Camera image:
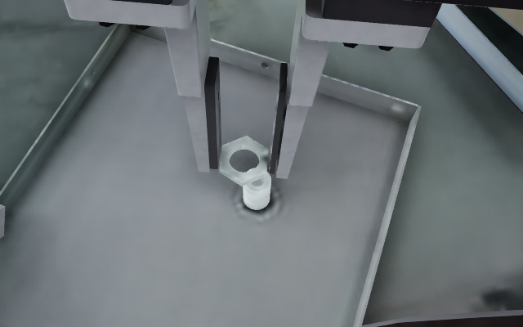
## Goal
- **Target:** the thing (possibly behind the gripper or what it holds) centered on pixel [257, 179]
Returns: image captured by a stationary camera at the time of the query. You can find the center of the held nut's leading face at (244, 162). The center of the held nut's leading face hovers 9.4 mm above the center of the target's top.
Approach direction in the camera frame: [-0.02, 0.46, 0.89]
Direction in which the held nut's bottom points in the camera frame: [-0.03, 0.46, 0.89]
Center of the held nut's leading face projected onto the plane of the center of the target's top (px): (244, 174)
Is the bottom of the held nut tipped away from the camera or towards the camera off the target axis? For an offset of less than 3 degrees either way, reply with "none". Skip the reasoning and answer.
none
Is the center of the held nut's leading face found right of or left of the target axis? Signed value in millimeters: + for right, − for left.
-5.0
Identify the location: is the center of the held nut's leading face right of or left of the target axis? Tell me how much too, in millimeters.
Left, 5.0 mm
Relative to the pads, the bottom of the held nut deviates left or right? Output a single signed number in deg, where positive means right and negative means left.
1
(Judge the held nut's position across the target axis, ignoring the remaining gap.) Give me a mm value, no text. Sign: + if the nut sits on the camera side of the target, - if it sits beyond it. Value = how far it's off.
-2.4
